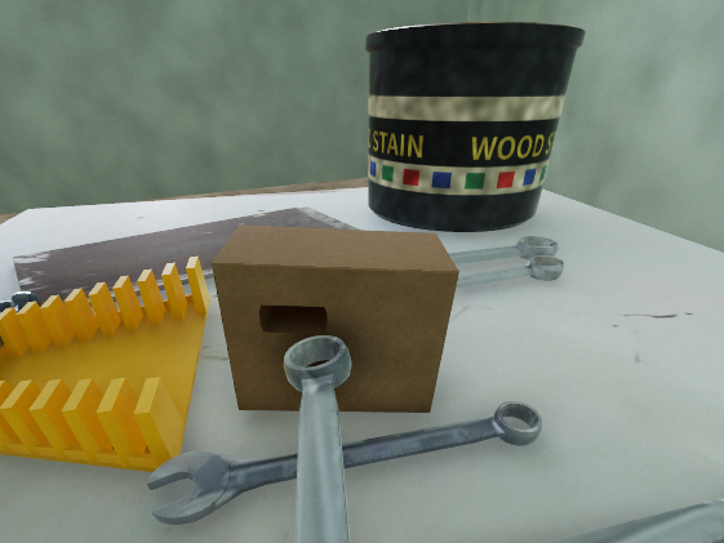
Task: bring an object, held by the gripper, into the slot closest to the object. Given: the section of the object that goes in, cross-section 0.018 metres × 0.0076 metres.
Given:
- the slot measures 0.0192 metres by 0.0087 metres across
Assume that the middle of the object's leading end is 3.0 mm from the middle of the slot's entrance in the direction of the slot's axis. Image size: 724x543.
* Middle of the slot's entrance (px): (293, 319)
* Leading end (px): (317, 346)
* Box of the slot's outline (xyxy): [258, 304, 327, 333]
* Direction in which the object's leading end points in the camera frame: [-0.11, -0.57, 0.82]
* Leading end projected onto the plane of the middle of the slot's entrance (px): (318, 340)
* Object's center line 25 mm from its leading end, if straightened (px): (311, 402)

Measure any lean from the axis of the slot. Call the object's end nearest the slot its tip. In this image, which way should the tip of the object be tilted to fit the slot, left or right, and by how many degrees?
Right, 4 degrees

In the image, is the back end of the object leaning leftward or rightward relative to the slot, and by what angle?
Rightward, 4°

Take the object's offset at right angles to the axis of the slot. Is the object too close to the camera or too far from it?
Too far

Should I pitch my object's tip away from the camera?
No.

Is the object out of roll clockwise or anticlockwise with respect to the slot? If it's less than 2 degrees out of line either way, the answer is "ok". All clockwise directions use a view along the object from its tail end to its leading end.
Anticlockwise

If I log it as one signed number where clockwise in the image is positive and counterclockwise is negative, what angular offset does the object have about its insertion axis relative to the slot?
-12°
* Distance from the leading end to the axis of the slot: 0.0097 m
